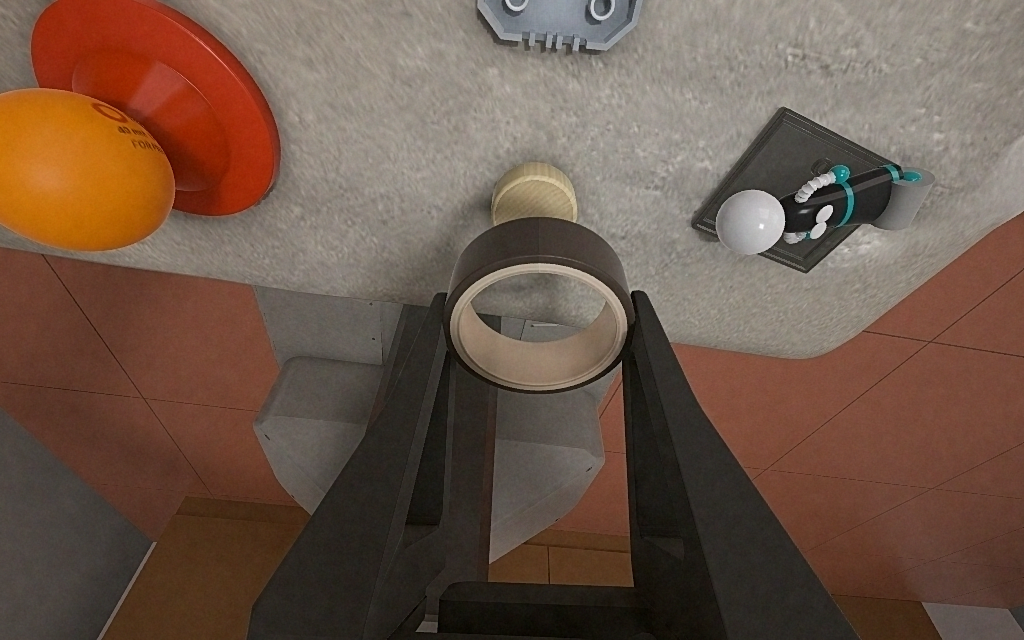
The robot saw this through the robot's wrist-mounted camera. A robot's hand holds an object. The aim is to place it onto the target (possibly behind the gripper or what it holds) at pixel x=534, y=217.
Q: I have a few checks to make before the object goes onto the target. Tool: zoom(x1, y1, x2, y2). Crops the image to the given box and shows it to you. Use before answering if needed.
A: zoom(340, 110, 680, 450)
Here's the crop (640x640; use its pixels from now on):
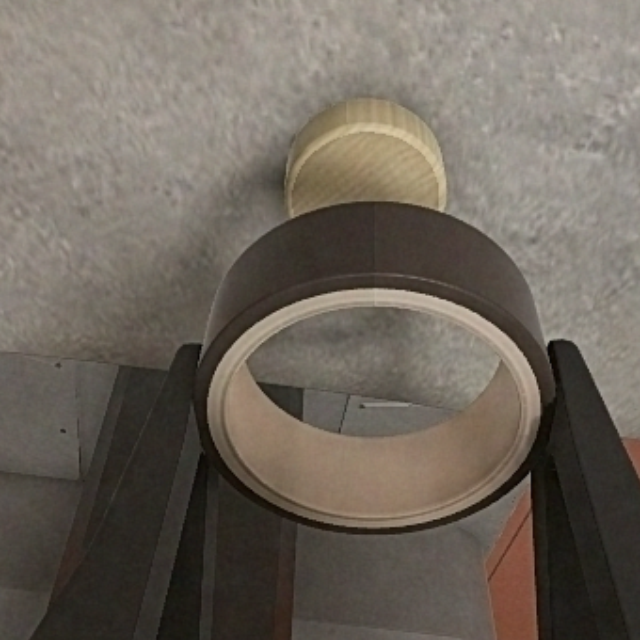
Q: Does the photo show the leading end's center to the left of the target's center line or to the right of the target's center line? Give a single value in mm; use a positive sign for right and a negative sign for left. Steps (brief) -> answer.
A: Leading end at (371, 345), target at (365, 201)
Gap along the axis ≈ 48.7 mm
Pushed straight on, it lands at (365, 181)
Its miss has a component of 0.8 px right
Scale that way ≈ 5.13 px/mm
Offset = 0.8 / 5.13 = 0.2 mm
Answer: 0.2
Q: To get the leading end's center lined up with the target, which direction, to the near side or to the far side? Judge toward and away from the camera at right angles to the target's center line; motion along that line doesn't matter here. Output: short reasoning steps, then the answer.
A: Leading end at (371, 345), target at (365, 201)
Gap along the axis ≈ 48.7 mm
Pushed straight on, it lands at (365, 181)
Its miss has a component of 20.4 px to the near side
Scale that way ≈ 4.57 px/mm
Offset = 20.4 / 4.57 = 4.5 mm
Answer: far side
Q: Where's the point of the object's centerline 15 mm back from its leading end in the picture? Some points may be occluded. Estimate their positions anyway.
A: (371, 414)
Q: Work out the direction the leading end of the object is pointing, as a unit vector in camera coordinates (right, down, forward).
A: [0.04, -0.68, 0.73]
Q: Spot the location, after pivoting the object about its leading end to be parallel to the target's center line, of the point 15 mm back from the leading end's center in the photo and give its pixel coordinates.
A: (374, 416)
